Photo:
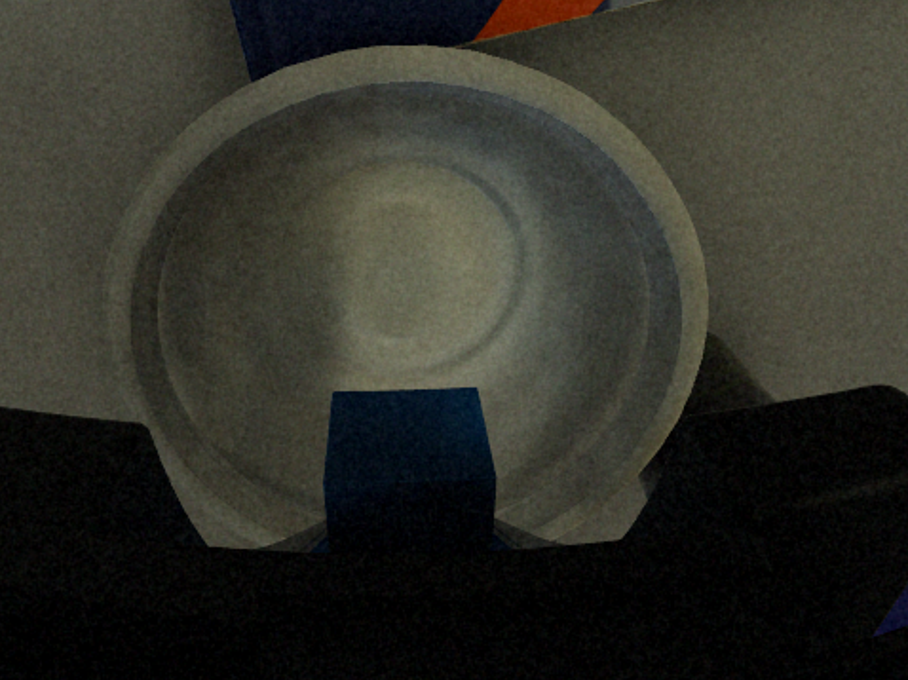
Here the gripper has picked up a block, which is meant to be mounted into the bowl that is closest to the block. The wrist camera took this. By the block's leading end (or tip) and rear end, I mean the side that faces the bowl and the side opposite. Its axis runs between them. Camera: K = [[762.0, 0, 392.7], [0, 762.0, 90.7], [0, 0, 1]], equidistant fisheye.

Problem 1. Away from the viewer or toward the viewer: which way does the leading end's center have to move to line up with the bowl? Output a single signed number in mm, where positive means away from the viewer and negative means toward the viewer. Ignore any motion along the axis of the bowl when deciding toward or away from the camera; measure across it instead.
-19
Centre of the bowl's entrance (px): [407, 359]
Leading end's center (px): [407, 497]
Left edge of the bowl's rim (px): [133, 363]
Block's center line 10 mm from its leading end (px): [408, 527]
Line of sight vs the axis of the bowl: 30°
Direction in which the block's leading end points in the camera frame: [-0.02, -0.19, 0.98]
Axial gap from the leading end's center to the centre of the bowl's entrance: 31 mm
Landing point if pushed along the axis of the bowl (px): [403, 421]
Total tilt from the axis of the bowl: 1°
